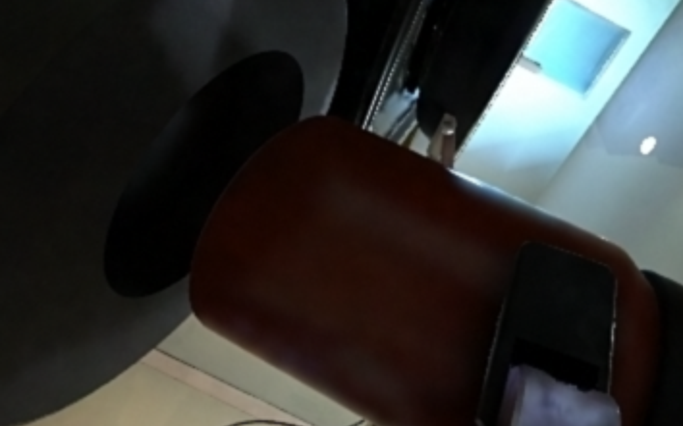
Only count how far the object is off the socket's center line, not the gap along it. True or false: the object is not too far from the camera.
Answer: False

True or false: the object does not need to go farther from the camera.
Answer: True

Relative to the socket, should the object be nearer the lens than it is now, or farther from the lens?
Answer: Nearer

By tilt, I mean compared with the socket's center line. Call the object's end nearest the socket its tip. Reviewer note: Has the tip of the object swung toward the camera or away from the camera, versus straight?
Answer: The tip has swung 11° away from the camera.

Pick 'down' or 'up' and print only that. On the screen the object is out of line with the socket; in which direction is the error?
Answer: down
